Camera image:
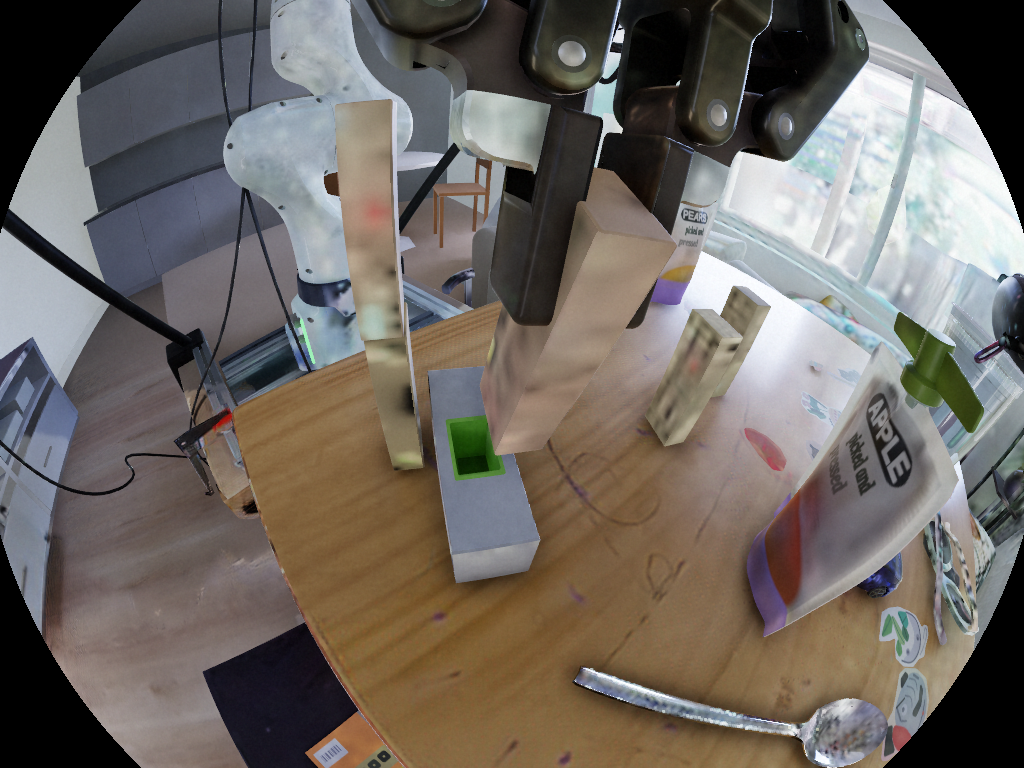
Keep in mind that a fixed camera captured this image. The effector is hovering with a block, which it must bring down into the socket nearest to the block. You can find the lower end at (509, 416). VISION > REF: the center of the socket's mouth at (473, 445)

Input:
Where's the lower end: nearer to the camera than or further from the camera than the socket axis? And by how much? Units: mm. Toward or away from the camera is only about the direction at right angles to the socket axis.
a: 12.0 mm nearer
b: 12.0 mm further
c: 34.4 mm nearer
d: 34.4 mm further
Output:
a
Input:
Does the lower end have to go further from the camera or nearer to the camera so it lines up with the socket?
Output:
further
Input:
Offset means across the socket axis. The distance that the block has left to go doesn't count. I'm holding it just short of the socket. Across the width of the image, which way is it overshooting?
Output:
To the right.
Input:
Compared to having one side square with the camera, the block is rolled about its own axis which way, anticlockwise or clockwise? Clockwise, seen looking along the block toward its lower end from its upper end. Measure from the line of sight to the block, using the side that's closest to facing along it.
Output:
anticlockwise
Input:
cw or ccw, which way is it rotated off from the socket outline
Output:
ccw
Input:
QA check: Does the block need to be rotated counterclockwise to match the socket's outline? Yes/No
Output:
No
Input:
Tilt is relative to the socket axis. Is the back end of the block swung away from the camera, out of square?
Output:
No
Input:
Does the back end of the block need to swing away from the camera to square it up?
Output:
Yes
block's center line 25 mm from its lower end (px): (530, 370)
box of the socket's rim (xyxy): [449, 419, 501, 475]
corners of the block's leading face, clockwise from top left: (478, 384), (522, 381), (542, 449), (494, 456)
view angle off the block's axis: 31 degrees
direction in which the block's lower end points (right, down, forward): [-0.22, 0.54, 0.81]
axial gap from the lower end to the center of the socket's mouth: 30.7 mm
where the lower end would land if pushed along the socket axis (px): (502, 472)
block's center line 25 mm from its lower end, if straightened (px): (517, 352)
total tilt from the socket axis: 16 degrees
